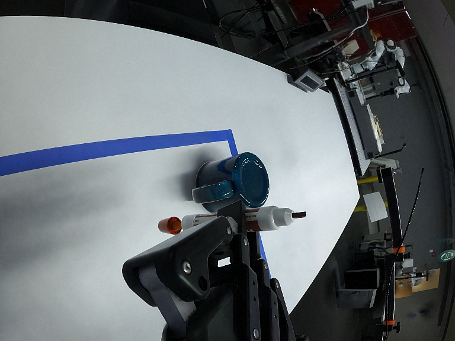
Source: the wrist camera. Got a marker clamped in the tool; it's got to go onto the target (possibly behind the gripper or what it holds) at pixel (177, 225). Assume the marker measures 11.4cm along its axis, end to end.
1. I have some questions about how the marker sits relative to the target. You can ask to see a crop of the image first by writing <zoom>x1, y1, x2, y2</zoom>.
<zoom>140, 170, 240, 270</zoom>
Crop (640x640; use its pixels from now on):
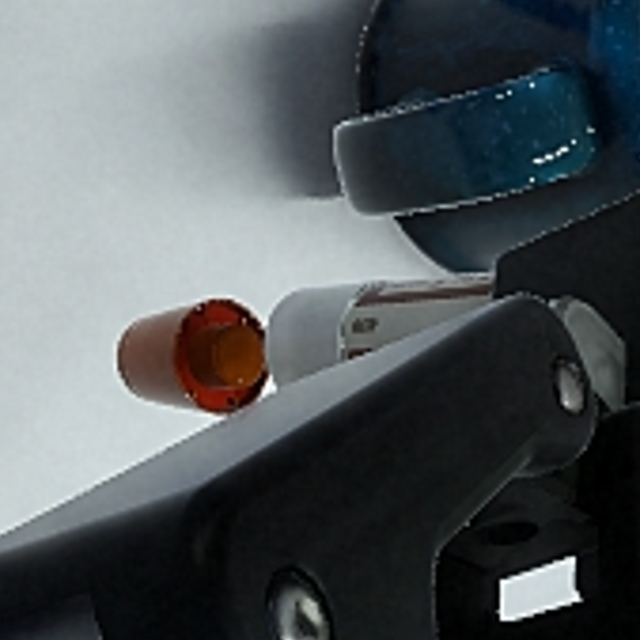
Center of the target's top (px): (242, 356)
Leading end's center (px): (310, 348)
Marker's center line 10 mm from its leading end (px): (356, 346)
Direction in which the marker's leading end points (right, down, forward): [-0.77, 0.20, 0.61]
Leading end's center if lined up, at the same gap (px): (312, 353)
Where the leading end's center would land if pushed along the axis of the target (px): (240, 352)
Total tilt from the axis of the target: 4°
